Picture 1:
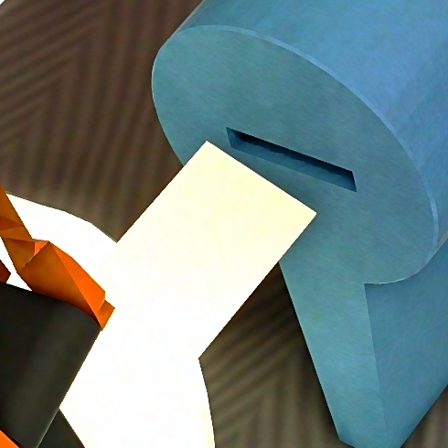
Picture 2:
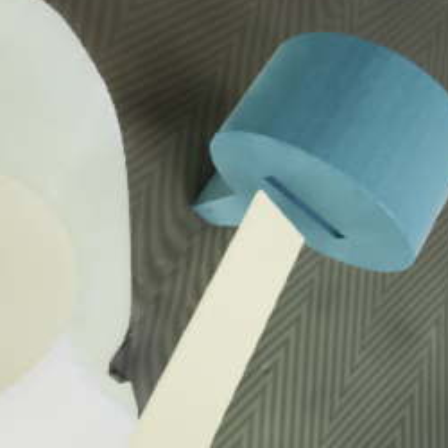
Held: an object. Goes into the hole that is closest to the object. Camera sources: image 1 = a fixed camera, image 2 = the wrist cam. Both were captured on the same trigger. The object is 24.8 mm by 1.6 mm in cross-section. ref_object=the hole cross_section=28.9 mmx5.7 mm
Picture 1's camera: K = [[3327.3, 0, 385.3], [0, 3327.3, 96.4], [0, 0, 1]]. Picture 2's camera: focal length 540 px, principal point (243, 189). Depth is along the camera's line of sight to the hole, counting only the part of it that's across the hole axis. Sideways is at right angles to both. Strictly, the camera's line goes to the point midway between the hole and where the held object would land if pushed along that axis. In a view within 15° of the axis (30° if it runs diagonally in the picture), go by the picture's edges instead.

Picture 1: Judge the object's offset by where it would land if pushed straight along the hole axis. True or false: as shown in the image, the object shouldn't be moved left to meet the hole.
True

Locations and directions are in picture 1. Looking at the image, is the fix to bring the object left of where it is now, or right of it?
The fix is to bring it right.

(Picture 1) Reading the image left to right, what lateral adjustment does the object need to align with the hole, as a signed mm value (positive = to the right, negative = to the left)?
+2.0 mm

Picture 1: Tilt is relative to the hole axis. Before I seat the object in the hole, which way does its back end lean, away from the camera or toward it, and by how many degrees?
Toward the camera, by 7 degrees.

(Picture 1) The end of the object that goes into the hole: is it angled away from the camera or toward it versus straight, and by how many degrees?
Away from the camera, 7°

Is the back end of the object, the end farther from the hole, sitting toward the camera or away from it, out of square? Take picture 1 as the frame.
Toward the camera

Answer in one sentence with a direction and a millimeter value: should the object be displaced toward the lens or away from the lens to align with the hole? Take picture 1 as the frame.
It should be displaced 3.7 mm toward the lens.

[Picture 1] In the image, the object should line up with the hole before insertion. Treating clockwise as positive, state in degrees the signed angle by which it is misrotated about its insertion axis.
+24°

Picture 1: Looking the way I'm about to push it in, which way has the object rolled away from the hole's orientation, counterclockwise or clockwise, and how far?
Clockwise, 24°.
